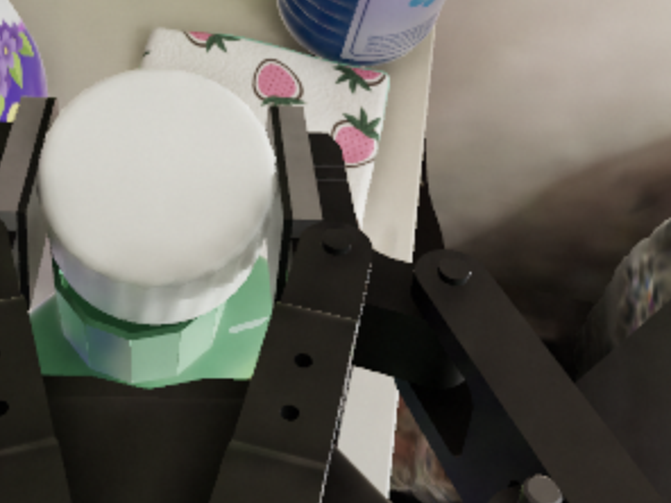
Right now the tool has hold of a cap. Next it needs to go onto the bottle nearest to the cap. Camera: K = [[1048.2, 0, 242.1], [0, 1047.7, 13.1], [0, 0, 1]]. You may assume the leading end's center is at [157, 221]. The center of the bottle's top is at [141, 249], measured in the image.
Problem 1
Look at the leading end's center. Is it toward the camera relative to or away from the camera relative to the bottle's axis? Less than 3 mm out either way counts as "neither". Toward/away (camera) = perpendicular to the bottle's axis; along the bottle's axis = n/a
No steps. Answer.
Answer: away
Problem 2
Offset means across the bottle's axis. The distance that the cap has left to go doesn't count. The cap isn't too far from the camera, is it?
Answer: Yes, it is.
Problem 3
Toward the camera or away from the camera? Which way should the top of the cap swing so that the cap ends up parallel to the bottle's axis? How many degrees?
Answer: away, 9°
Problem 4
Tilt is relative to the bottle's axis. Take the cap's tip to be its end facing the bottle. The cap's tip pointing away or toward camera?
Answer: away
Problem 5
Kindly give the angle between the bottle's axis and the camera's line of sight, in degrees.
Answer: 23°
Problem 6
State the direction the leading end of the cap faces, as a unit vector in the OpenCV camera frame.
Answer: [-0.08, 0.44, 0.89]
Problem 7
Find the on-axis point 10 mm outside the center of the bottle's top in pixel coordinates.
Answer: [141, 228]
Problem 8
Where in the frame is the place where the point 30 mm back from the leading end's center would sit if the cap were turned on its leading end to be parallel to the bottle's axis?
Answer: [159, 151]
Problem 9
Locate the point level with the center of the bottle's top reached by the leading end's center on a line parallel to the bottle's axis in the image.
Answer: [157, 231]
